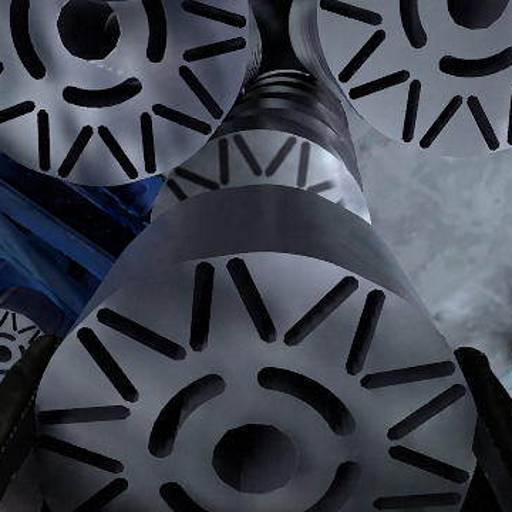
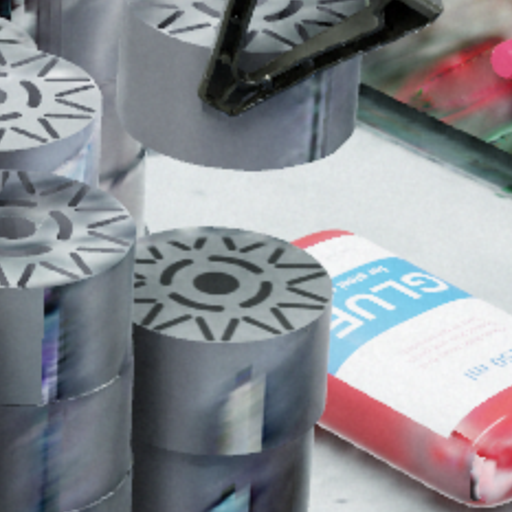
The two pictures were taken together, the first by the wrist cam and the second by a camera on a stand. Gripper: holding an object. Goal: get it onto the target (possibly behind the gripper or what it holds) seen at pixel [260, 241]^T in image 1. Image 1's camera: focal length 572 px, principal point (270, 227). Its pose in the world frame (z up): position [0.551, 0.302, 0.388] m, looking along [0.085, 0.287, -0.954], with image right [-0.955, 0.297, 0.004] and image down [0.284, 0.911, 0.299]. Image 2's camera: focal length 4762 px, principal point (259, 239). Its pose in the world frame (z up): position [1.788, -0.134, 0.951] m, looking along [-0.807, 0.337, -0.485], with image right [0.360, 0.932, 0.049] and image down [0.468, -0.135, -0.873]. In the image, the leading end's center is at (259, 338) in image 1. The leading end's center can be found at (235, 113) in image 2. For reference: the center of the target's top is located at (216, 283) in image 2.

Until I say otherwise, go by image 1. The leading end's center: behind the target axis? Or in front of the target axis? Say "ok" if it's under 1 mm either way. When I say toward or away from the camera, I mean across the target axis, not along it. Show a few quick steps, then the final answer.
Image 1: leading end at (259, 338), target at (260, 241)
Image 2: leading end at (235, 113), target at (216, 283)
Let g be the gap along the axis, d the offset away from image 1's camera, and s the offset to the right in image 1
s ≈ 0.5 mm
In image 1 it looks 22.7 mm out along the axis: 0.32 g + 0.95 d = 22.7
In image 2 it looks 52.8 mm out along the axis: 0.87 g + 0.02 d + 0.49 s = 52.8
Solving: g = 60.3 mm, d = 3.6 mm
Answer: behind
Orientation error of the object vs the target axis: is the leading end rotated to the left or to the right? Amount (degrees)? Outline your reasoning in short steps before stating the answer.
Leading end at (259, 338)
30 mm back along its center line: (256, 419)
If it were straight, that would be at (257, 416)
The difference has a component of 0.1 px to the left
At about 5.4 px/mm, that's 0.1 / 5.4 = 0.0 mm
Its tail end leans asin(0.0 / 30) = 0° that way
Answer: 0°
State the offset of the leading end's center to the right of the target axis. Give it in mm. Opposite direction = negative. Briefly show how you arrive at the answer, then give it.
Leading end at (259, 338), target at (260, 241)
Gap along the axis ≈ 60.3 mm
Pushed straight on, it lands at (261, 251)
Its miss has a component of 1.5 px to the right
Scale that way ≈ 2.99 px/mm
Offset = 1.5 / 2.99 = 0.5 mm
Answer: 0.5
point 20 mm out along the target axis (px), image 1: (259, 263)
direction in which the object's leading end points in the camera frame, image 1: [0.00, -0.32, 0.95]
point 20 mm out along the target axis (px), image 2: (219, 227)
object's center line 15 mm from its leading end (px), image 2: (238, 71)
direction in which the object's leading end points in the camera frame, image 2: [-0.07, 0.87, 0.48]
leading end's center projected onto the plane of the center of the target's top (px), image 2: (226, 282)
